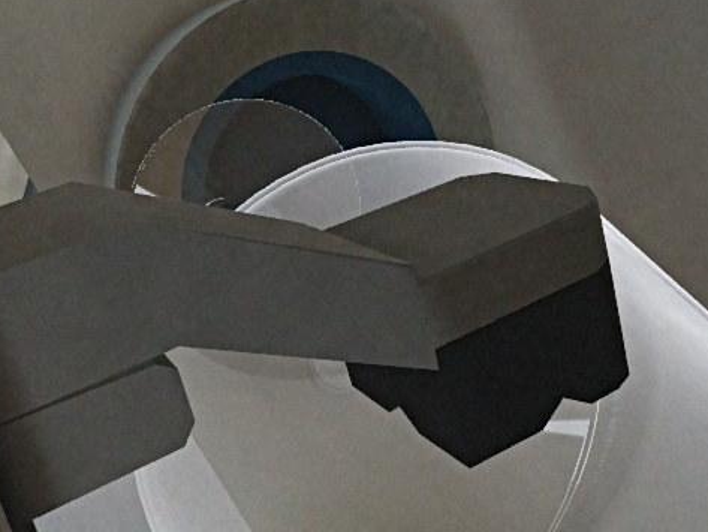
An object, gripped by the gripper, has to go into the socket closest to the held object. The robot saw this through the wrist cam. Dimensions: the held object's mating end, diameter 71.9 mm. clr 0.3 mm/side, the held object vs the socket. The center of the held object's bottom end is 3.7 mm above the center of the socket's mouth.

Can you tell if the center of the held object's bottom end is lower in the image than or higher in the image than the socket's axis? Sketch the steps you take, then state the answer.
Leading end at [246, 216], socket at [316, 189]
Gap along the axis ≈ 3.7 mm
Pushed straight in, it lands at [243, 213]
Its miss has a component of 20.9 px toward the bottom of the picture
Scale that way ≈ 3.15 px/mm
Offset = 20.9 / 3.15 = 6.6 mm
Final answer: Lower
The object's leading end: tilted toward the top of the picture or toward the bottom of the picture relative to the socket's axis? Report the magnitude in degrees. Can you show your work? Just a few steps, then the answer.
Leading end at [246, 216]
50 mm back along its center line: [281, 258]
If it were straight, that would be at [295, 255]
The difference has a component of 2.7 px toward the bottom of the picture
At about 3.9 px/mm, that's 2.7 / 3.9 = 0.7 mm
Its back end leans asin(0.7 / 50) = 1° that way, so its leading end points toward the top of the picture
Final answer: Up, 1°
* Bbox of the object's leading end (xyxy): [128, 99, 358, 328]
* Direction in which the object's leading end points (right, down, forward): [-0.18, -0.16, 0.97]
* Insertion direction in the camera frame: [-0.25, -0.15, 0.96]
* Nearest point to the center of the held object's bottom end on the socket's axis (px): [320, 191]
